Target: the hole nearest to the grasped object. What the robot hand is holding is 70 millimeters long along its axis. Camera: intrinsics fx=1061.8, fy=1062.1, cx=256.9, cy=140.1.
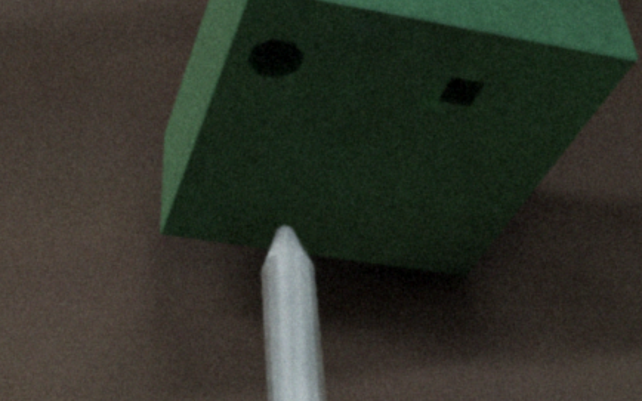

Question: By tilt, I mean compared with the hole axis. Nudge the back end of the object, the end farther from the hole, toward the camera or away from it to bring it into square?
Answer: Away from it

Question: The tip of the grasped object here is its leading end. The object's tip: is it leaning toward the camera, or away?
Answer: away

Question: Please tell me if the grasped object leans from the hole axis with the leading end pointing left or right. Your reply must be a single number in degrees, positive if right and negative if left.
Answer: -1

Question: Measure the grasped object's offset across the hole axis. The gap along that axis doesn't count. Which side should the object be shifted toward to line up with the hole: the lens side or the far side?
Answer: the lens side

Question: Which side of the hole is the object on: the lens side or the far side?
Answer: the far side

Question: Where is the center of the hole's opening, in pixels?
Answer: (275, 58)

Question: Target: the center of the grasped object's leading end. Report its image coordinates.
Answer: (284, 229)

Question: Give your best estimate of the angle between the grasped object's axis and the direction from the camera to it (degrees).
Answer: 51°

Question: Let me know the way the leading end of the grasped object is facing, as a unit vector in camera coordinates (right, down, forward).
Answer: [-0.04, -0.72, 0.69]

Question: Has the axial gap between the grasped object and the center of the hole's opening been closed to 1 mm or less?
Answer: No

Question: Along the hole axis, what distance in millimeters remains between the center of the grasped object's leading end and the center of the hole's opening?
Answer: 32 mm

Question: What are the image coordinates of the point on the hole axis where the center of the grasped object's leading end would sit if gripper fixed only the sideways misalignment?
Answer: (283, 218)

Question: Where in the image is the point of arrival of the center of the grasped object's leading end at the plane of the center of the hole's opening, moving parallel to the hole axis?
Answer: (276, 70)

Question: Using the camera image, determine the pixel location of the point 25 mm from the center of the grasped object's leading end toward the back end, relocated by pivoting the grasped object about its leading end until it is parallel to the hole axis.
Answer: (292, 385)
